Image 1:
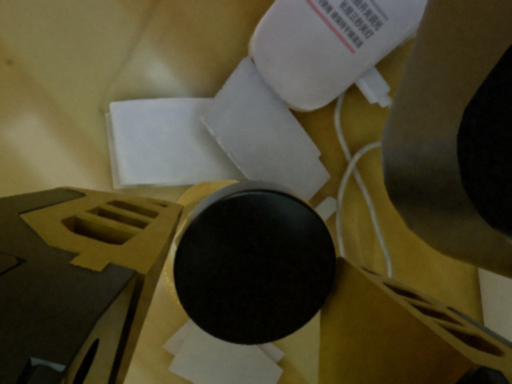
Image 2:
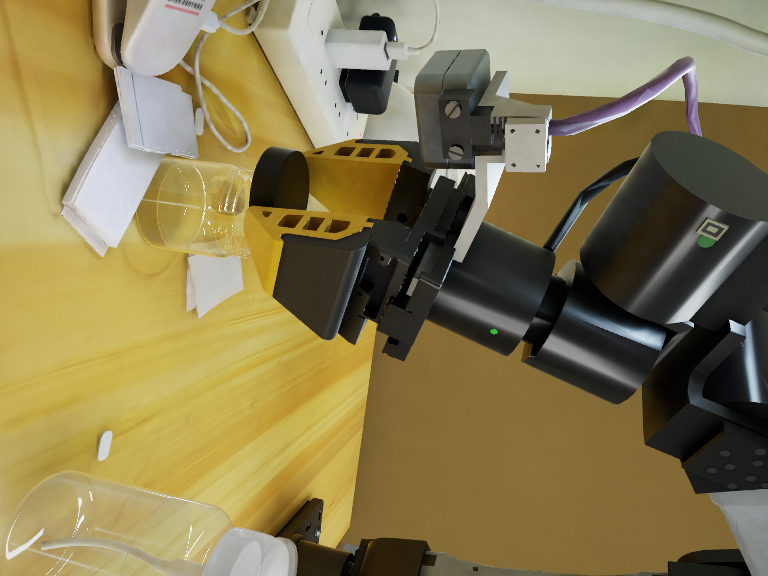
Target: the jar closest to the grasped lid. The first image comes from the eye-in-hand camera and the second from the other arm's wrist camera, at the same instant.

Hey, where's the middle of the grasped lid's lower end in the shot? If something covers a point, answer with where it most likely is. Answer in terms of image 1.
(252, 253)
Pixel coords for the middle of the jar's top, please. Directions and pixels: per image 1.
(225, 267)
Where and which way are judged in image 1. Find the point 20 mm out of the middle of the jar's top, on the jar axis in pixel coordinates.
(229, 293)
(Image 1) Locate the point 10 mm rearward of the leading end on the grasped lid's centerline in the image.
(255, 266)
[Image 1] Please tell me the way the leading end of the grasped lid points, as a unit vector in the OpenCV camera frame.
[-0.11, -0.22, 0.97]
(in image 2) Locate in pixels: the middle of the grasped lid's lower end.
(267, 194)
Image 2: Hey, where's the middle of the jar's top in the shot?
(252, 215)
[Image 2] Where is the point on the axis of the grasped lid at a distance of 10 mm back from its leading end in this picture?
(285, 197)
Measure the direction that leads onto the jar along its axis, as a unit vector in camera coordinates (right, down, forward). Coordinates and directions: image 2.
[-0.96, -0.15, 0.23]
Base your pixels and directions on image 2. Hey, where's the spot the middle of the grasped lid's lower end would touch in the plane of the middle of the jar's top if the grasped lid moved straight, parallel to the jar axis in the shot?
(254, 192)
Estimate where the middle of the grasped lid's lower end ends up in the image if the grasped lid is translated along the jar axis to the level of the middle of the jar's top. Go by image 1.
(249, 245)
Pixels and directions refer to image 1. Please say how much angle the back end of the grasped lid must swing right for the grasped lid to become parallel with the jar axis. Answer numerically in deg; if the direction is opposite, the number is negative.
2
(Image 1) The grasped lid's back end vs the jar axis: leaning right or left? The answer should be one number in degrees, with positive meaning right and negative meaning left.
-2
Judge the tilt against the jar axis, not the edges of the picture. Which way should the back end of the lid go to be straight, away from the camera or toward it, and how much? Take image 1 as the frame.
Toward the camera, 2 degrees.
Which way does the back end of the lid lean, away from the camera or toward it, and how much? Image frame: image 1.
Away from the camera, 2 degrees.
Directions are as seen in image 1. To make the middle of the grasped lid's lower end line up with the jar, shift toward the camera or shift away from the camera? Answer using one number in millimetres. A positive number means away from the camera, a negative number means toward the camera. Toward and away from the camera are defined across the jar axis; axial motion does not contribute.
5.6
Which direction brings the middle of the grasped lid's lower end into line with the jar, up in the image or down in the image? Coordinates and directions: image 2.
down
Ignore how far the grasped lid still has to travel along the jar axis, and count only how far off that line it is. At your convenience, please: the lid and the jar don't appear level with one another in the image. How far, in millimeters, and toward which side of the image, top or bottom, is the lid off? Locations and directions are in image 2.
Toward the top, 11.5 mm
